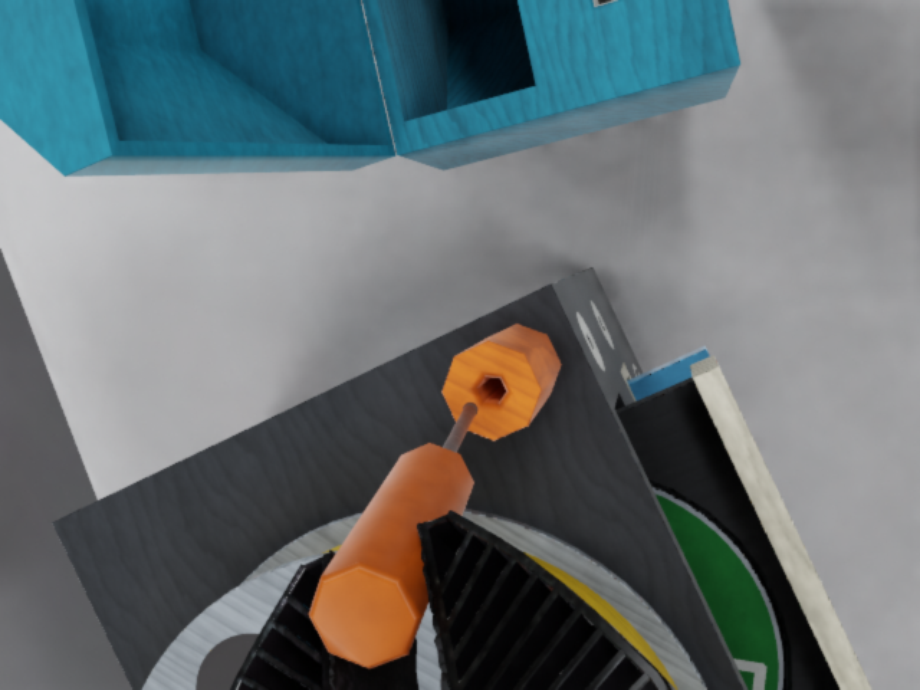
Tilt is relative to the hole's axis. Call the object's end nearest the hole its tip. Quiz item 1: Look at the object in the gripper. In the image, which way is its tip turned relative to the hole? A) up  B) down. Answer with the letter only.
A
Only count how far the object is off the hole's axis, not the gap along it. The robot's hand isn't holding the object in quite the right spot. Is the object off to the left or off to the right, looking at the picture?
It's off to the left.
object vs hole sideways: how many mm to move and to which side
4.1 mm, right
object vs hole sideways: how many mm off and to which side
4.1 mm, left
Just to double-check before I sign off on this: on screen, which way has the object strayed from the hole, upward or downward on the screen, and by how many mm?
Downward, 3.6 mm
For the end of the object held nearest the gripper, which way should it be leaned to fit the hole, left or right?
left
